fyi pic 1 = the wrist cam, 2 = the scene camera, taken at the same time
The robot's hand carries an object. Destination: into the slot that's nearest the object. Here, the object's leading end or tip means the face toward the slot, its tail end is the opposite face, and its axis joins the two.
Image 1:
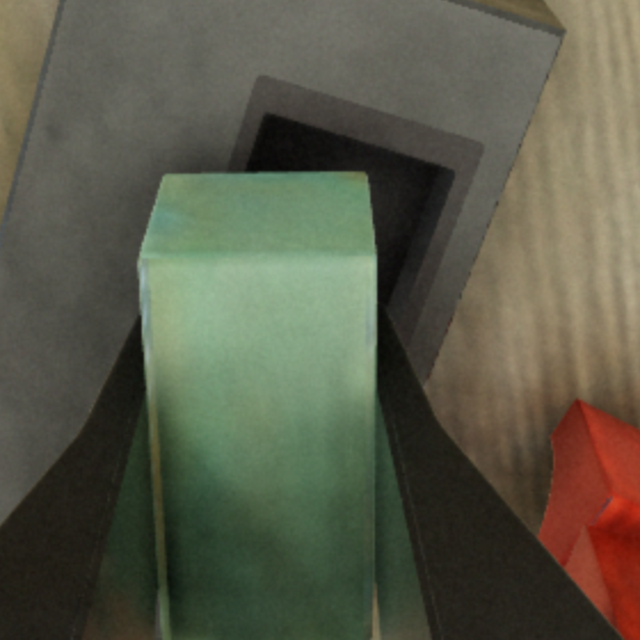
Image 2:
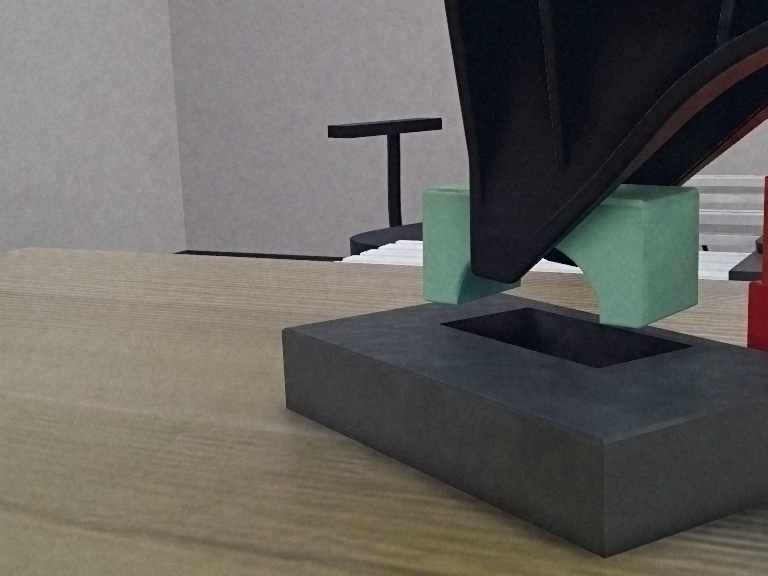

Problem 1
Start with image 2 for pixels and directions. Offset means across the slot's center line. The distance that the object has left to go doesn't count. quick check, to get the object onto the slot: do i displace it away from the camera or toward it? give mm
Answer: away from the camera, 5.0 mm

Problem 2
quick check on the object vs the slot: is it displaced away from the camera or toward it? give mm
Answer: toward the camera, 5.0 mm
